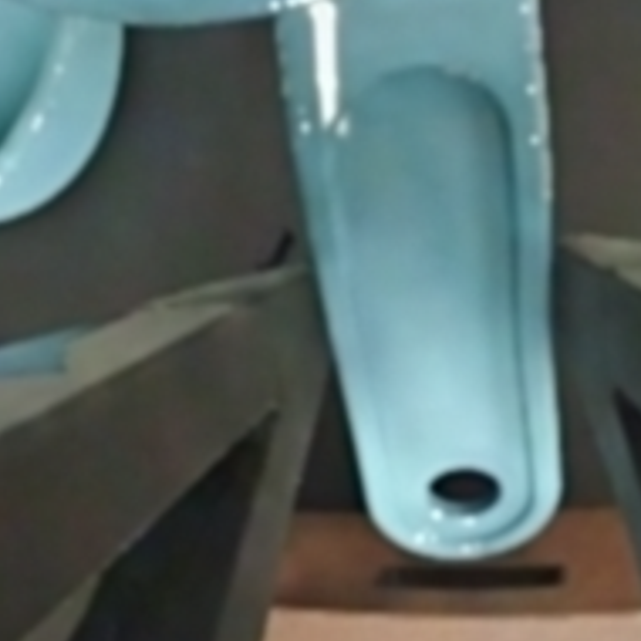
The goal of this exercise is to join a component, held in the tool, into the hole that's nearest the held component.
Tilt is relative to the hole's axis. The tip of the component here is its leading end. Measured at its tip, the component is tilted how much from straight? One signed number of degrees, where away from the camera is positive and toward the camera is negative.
+29°
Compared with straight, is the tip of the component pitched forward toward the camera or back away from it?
The tip is pitched back away from the camera.
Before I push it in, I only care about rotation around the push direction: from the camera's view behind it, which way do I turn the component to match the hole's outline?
Clockwise
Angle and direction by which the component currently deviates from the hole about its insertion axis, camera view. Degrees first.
9° counterclockwise
